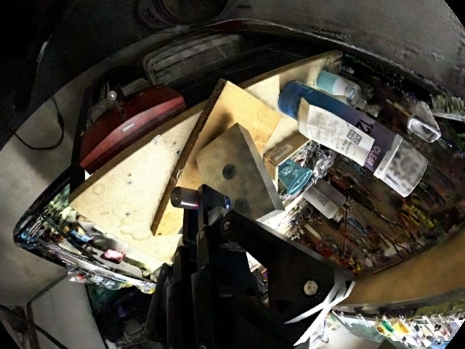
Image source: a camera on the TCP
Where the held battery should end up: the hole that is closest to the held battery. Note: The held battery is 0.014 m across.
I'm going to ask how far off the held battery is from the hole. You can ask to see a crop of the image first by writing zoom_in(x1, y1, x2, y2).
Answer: zoom_in(170, 120, 300, 250)
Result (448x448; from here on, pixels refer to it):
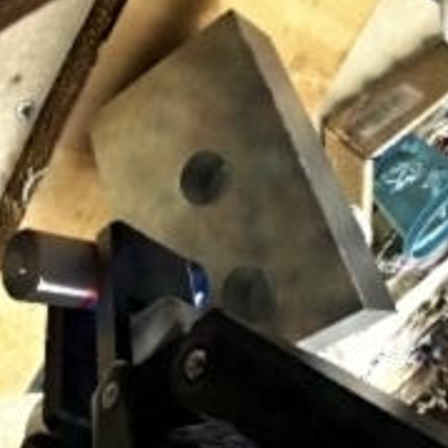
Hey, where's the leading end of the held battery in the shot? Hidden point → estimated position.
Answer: [187, 288]
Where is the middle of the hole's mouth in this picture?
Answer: [246, 295]
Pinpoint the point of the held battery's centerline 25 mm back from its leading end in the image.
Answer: [111, 278]
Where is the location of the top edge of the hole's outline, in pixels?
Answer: [250, 264]
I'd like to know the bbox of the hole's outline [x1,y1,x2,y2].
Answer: [220, 264, 273, 326]
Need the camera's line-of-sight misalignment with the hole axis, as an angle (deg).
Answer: 32°
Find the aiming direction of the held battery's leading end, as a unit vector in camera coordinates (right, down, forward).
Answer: [0.61, 0.20, 0.76]
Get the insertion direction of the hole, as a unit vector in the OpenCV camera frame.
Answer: [0.56, 0.20, 0.80]
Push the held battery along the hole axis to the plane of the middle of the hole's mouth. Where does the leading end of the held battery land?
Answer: [261, 297]
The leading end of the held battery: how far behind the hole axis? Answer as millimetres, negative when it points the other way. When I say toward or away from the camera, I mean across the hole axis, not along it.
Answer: -5
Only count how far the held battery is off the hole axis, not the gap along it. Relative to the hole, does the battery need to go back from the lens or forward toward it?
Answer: Back from the lens, 5 mm.
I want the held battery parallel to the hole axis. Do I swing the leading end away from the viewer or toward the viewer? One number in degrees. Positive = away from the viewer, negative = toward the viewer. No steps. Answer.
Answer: 4
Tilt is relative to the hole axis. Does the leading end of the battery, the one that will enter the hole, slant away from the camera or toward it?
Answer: toward
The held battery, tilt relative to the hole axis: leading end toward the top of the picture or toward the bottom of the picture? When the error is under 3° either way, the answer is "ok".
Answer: ok
